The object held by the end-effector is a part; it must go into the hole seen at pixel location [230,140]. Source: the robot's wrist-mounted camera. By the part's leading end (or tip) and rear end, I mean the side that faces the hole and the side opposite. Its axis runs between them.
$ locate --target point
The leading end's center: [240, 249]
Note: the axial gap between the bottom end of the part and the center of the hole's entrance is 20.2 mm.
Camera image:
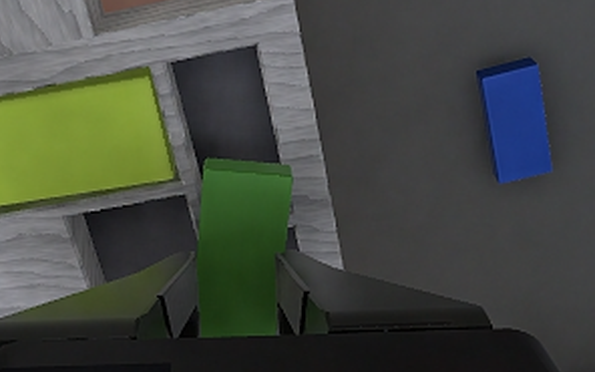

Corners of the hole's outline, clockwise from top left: [164, 62], [257, 44], [291, 212], [207, 227]
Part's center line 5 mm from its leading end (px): [240, 259]
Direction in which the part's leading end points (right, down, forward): [0.06, -0.29, 0.96]
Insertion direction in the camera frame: [0.03, -0.42, 0.91]
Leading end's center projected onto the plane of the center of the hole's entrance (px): [239, 202]
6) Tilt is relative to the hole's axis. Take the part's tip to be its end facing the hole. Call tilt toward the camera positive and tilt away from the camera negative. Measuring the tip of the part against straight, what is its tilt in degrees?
-8.2°
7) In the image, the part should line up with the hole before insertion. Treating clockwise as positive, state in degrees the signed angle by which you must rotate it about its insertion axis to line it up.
-16.2°
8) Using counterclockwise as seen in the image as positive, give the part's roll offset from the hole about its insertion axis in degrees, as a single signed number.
-16.2
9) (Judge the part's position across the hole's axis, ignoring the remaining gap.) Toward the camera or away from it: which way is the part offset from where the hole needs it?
Away
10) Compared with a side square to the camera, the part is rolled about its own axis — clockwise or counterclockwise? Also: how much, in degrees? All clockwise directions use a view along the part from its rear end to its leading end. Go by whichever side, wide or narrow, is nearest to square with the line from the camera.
Clockwise, 3.1°
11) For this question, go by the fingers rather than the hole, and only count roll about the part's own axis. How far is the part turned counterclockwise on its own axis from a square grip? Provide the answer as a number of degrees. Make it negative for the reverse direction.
-7.0
